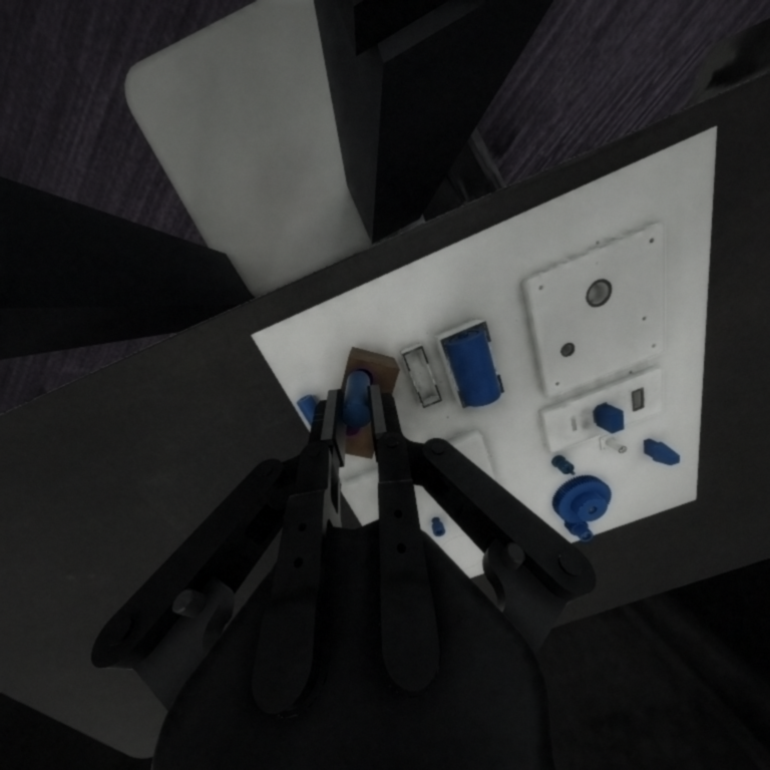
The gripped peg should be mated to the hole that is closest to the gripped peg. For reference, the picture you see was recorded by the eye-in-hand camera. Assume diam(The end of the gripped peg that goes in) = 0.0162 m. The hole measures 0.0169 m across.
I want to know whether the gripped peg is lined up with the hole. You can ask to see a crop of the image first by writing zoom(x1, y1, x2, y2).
zoom(280, 330, 390, 440)
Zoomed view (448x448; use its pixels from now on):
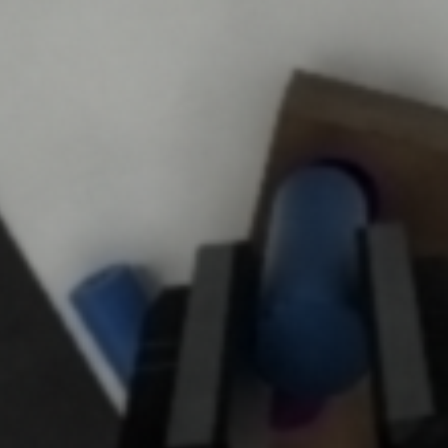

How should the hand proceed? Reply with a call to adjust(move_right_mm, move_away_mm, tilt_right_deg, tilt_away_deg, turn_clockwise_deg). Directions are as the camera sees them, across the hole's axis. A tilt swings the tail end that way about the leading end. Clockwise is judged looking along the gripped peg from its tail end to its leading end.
adjust(2.4, 0.4, -1, -5, 0)
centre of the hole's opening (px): (334, 203)
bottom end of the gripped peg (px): (320, 206)
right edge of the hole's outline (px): (380, 208)
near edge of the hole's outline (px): (338, 158)
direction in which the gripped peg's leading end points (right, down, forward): [-0.08, -0.40, 0.91]
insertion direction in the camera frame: [-0.07, -0.33, 0.94]
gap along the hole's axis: 4 mm
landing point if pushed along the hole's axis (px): (321, 199)
